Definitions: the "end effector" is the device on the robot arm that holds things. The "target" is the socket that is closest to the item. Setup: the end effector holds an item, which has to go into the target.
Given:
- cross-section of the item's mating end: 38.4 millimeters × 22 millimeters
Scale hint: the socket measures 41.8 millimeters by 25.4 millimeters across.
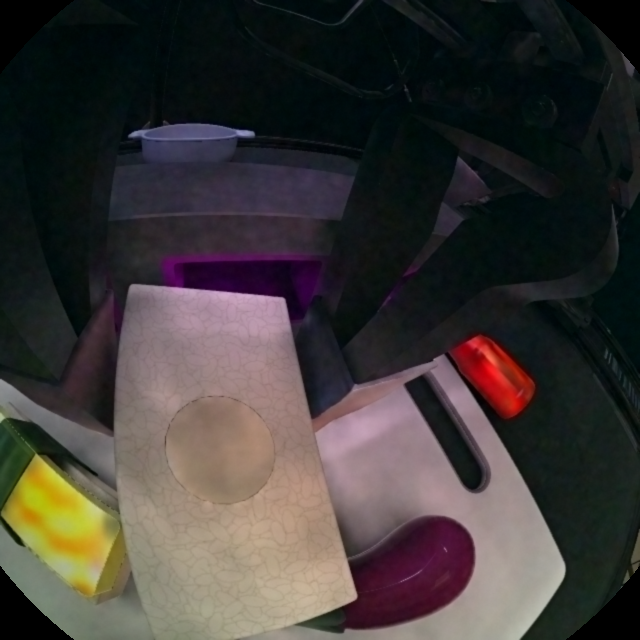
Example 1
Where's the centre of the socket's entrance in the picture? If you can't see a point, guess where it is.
(247, 295)
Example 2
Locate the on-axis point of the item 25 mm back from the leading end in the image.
(209, 409)
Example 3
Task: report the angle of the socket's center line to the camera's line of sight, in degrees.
44
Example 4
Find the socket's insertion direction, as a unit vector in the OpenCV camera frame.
[-0.30, -0.74, 0.60]
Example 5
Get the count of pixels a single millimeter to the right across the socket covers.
3.3
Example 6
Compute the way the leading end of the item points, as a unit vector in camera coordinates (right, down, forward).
[-0.23, -0.84, 0.50]
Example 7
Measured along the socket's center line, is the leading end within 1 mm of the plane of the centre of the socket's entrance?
No
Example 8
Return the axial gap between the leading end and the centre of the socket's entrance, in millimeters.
9
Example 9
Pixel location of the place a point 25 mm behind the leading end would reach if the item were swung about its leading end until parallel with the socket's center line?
(212, 403)
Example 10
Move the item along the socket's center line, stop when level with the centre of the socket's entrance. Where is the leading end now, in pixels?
(203, 290)
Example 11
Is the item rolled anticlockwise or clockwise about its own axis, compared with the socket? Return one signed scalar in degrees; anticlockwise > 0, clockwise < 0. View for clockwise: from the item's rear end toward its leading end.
-10
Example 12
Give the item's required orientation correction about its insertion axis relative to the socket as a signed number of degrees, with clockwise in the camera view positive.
-10°
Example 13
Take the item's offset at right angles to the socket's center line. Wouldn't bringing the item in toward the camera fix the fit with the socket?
No
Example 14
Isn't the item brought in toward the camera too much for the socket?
Yes
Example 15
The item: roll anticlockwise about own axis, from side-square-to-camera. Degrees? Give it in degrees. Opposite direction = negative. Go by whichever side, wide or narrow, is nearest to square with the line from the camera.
-7
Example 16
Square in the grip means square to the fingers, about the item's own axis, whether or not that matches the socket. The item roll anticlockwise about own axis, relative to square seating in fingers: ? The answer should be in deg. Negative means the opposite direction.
-1
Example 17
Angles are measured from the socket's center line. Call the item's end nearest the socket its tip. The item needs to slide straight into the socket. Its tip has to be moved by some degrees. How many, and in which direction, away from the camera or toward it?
8 degrees, away from the camera.
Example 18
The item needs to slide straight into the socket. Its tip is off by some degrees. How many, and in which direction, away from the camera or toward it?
8 degrees, toward the camera.
